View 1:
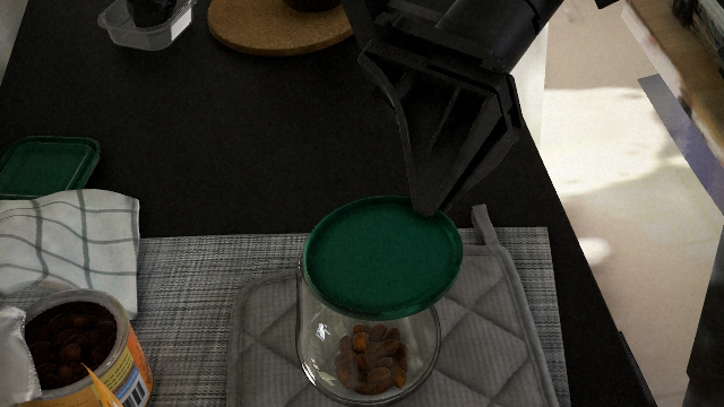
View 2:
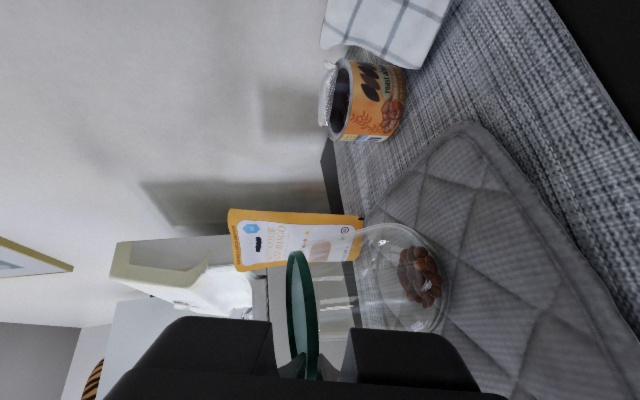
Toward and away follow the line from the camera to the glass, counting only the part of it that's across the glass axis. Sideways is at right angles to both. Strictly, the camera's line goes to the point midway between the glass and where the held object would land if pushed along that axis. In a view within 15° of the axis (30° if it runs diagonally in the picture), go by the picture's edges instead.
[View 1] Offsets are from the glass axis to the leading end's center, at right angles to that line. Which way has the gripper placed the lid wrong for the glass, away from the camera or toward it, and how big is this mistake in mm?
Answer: Toward the camera, 6.3 mm.

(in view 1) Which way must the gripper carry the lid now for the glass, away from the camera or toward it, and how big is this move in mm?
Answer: Away from the camera, 6.3 mm.

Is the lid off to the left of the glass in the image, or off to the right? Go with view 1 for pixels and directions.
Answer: It's off to the right.
